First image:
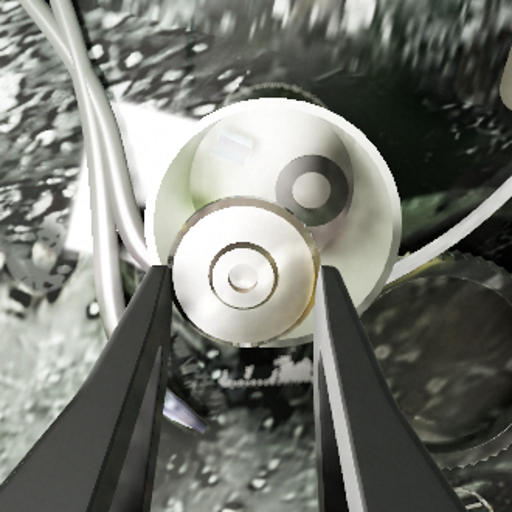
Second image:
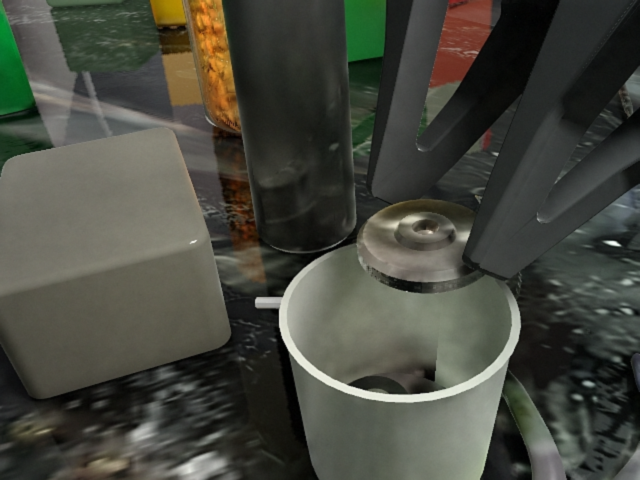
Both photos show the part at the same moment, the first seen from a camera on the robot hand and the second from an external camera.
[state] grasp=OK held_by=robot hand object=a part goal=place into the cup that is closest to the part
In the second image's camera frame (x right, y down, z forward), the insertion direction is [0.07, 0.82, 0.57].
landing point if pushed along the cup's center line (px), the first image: x=247, y=242
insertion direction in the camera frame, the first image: [0.06, -0.19, 0.98]
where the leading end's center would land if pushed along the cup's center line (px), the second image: x=422, y=312
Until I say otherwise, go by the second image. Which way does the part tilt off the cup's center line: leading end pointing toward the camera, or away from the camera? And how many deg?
away, 1 deg
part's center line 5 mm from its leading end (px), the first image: x=243, y=275
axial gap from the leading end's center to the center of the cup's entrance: 18.9 mm
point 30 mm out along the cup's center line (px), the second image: x=397, y=205
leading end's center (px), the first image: x=244, y=268
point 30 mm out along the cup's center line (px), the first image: x=272, y=267
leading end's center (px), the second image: x=425, y=251
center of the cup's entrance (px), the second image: x=396, y=306
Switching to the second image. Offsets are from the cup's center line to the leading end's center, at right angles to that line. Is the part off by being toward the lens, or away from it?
Toward the lens, 2.0 mm.
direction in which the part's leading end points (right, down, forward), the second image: [0.10, 0.81, 0.58]
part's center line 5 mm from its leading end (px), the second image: x=425, y=234
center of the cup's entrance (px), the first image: x=271, y=227
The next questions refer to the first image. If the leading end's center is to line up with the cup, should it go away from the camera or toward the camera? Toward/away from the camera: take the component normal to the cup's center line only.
toward
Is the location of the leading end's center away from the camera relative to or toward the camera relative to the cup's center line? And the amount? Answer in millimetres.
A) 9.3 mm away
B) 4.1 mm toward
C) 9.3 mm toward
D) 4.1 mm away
D
